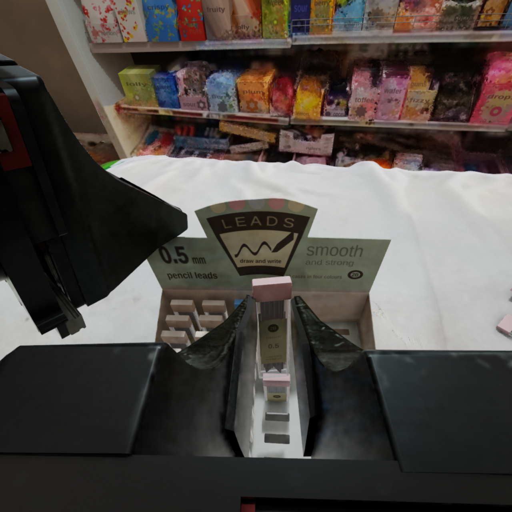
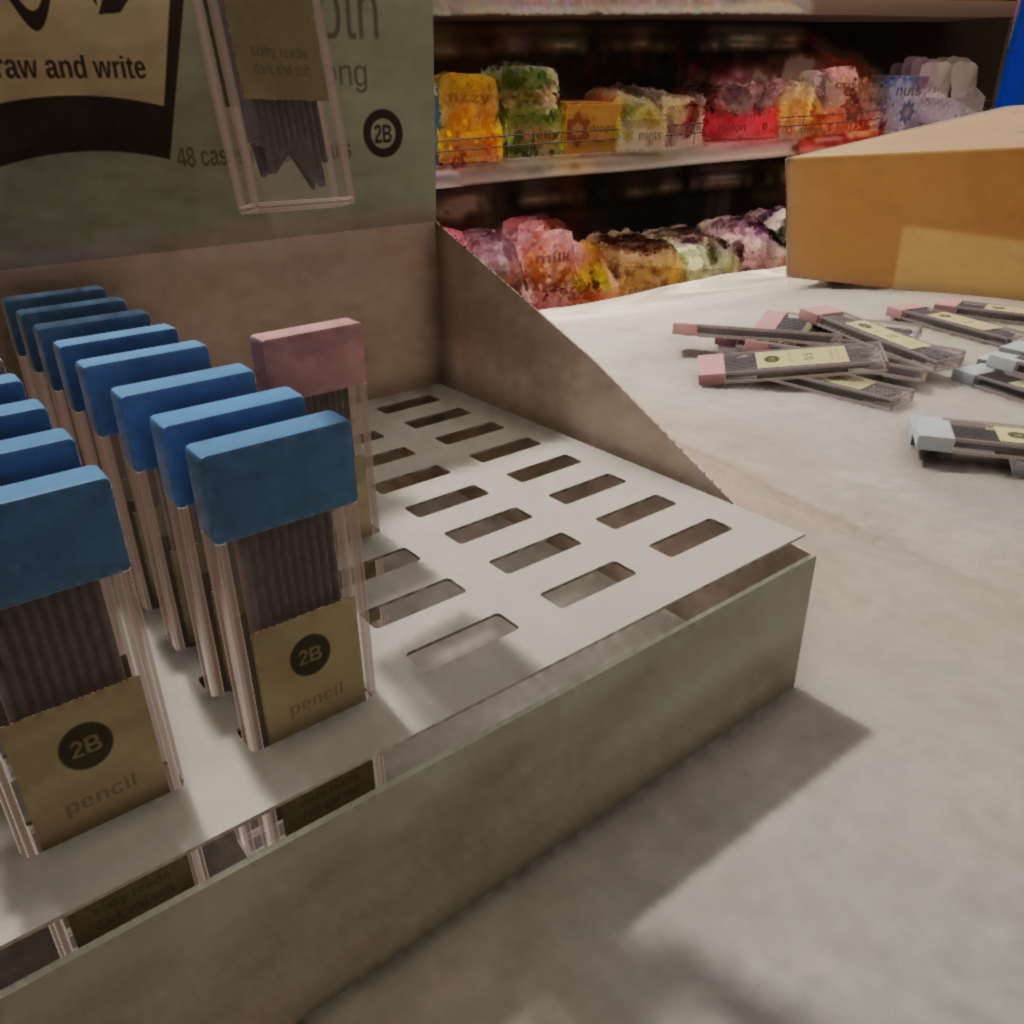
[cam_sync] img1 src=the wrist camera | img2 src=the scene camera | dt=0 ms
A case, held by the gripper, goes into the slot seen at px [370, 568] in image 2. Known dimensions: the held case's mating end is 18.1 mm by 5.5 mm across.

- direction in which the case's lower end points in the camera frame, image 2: [0.14, 0.95, 0.30]
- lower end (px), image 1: (273, 373)
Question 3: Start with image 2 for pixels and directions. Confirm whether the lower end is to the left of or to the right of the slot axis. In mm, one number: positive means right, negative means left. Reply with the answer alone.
-5.1
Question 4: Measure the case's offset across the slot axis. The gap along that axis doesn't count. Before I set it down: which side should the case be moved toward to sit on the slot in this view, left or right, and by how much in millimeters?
Right, 5.1 millimeters
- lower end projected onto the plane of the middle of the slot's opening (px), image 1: (274, 405)
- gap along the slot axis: 59.4 mm
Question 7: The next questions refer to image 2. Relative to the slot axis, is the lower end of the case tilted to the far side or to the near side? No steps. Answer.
near side
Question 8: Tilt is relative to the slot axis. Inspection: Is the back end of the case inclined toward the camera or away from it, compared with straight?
The back end is inclined 11° away from the camera.
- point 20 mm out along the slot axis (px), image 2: (360, 464)
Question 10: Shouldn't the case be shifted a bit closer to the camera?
Yes
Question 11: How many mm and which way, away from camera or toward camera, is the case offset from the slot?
6.0 mm away from the camera.
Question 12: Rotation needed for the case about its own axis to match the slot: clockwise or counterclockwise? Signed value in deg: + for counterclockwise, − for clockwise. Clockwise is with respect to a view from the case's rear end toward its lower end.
-9
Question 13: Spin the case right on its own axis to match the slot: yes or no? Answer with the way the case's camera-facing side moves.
no
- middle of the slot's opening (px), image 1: (277, 416)
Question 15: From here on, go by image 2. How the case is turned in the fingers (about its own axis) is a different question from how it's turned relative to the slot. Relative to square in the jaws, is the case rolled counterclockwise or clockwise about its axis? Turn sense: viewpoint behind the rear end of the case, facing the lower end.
counterclockwise
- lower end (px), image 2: (299, 209)
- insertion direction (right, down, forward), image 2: [0.01, 0.89, 0.45]
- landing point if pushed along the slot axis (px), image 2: (340, 555)
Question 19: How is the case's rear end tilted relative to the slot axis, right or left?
left
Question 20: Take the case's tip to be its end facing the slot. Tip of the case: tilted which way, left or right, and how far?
5° to the right
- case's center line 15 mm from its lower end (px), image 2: (277, 99)
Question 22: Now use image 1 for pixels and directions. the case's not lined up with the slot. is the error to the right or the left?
to the left
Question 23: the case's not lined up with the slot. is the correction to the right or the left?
to the right
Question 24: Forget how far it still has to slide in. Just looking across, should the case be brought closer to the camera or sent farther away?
closer
